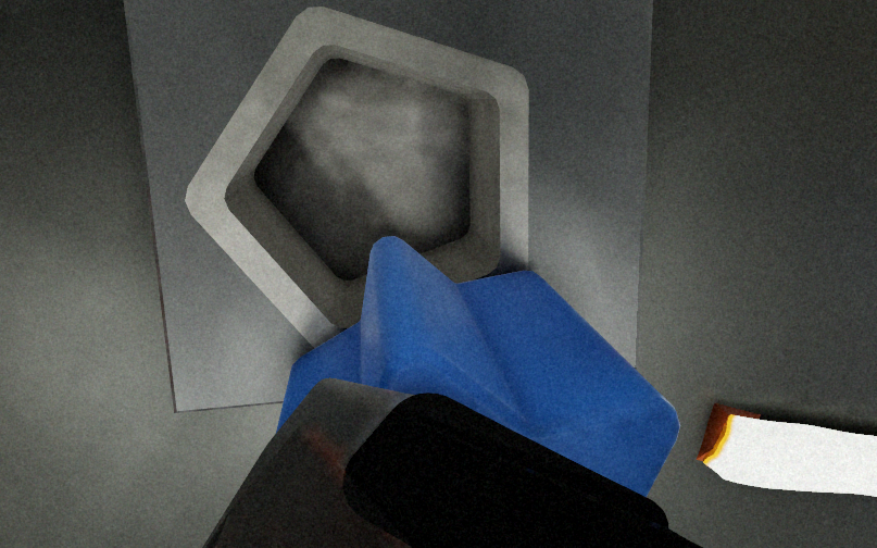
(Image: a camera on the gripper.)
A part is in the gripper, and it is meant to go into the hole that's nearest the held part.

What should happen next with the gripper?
Move the part 0.6 mm left and 29.0 mm towards the camera. Then guide it straight in.
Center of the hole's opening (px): [378, 191]
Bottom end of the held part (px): [430, 359]
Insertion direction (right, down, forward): [-0.13, -0.17, 0.98]
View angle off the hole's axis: 9.3°
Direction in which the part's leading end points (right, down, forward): [-0.13, -0.19, 0.97]
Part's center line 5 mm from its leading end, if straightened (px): [435, 374]
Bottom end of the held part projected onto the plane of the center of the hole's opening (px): [430, 358]
